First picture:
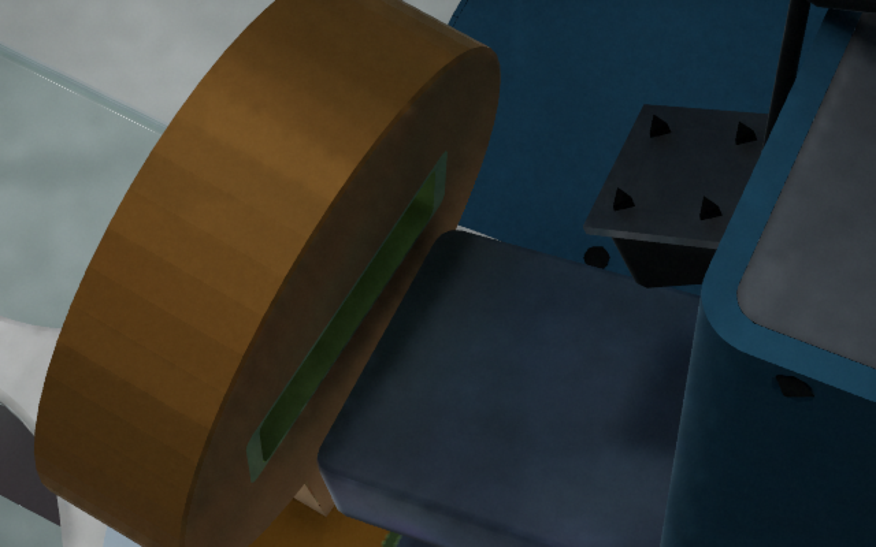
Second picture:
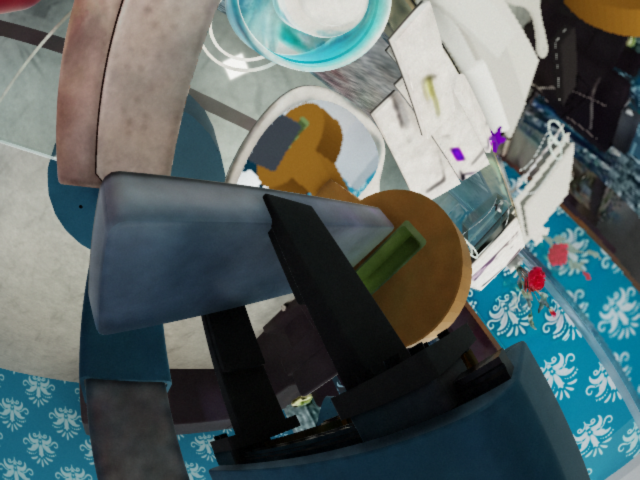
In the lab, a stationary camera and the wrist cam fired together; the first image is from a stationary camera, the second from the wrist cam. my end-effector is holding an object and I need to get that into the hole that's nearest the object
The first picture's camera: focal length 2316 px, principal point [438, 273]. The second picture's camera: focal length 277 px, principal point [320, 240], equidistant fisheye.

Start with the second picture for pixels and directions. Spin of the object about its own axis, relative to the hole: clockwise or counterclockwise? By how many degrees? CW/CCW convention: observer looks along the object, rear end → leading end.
clockwise, 5 deg

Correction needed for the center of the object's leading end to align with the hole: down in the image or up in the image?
down

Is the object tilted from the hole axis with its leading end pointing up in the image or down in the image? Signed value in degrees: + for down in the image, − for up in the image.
-14

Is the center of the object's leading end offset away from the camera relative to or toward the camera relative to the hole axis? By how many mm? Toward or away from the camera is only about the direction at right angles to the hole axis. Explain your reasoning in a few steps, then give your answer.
The second picture: leading end at [358, 245], hole at [380, 266]
The first picture: leading end at [385, 365], hole at [350, 315]
Let g be the gap along the axis, d the offset away from the second picture's camera, and s the offset downward in the second picture
s ≈ -8.2 mm
In the second picture it looks 20.5 mm out along the axis: 0.52 g + 0.85 d + 0.03 s = 20.5
In the first picture it looks 11.8 mm out along the axis: 0.98 g + 0.21 d - 0.03 s = 11.8
Solving: g = 7.5 mm, d = 19.8 mm
=> away, 19.8 mm

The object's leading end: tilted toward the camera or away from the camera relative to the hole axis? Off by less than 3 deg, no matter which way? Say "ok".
away

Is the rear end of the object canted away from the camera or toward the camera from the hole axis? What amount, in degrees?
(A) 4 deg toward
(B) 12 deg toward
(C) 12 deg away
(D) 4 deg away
B

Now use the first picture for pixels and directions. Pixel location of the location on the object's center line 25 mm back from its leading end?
[491, 397]

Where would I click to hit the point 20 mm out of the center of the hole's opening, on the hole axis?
[434, 364]

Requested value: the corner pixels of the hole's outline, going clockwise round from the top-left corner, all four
[435, 167], [433, 212], [263, 465], [258, 428]

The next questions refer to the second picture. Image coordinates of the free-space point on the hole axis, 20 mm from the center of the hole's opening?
[365, 261]

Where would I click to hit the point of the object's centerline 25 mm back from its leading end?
[341, 247]

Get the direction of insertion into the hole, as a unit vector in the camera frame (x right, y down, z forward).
[0.66, 0.26, 0.71]

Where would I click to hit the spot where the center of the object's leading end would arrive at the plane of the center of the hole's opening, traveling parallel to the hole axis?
[364, 248]

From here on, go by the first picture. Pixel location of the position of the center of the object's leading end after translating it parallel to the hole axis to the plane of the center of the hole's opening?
[355, 347]
